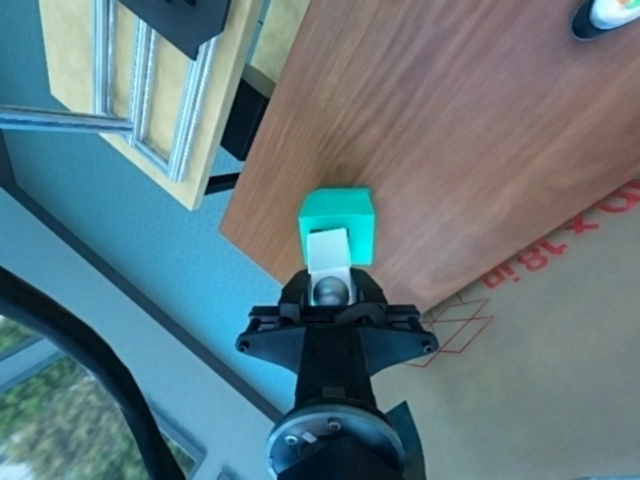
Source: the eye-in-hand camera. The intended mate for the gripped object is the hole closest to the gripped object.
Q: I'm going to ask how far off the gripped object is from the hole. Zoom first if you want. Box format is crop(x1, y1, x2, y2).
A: crop(280, 190, 410, 320)
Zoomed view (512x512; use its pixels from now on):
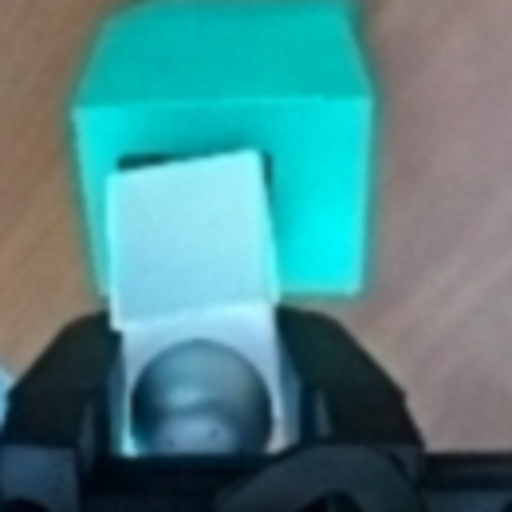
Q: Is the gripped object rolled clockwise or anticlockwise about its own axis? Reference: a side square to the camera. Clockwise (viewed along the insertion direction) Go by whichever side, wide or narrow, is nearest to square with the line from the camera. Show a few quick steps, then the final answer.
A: Across its leading end, its midline runs from (121, 233) to (268, 209)
Square to the camera, that would run from (119, 226) to (269, 217)
So it's rolled about 7° anticlockwise
Answer: Anticlockwise
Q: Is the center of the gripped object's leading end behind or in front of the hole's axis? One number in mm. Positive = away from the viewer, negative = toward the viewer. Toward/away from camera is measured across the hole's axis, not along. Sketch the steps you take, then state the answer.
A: Leading end at (194, 221), hole at (197, 215)
Gap along the axis ≈ 6.1 mm
Pushed straight in, it lands at (195, 208)
Its miss has a component of 6.6 px toward the viewer
Scale that way ≈ 3.34 px/mm
Offset = 6.6 / 3.34 = 2.0 mm
Answer: -2.0
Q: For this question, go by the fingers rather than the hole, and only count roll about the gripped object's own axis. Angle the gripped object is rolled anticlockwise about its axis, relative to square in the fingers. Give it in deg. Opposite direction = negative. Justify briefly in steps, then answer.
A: Across its leading end, its midline runs from (121, 233) to (268, 209)
Square in the fingers, that would run from (119, 224) to (269, 219)
So it's rolled about 8° anticlockwise
Answer: +8
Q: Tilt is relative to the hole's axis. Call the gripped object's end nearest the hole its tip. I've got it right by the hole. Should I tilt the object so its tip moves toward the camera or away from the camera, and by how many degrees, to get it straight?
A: Tip toward the camera, 2°
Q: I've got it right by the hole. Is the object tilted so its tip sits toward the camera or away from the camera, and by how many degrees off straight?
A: Tip away from the camera, 2°
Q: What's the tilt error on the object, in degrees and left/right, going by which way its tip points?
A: 4° left
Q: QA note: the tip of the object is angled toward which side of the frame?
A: Left
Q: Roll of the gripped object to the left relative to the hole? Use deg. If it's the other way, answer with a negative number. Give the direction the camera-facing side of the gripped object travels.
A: +7
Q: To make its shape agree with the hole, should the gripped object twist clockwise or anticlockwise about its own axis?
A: Clockwise
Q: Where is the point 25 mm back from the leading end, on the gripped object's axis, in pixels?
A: (197, 281)
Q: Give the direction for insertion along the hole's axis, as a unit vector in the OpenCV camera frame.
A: [0.08, -0.52, 0.85]
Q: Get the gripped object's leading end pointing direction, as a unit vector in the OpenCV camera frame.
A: [0.01, -0.49, 0.87]
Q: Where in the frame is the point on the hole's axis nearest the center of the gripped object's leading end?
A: (196, 228)
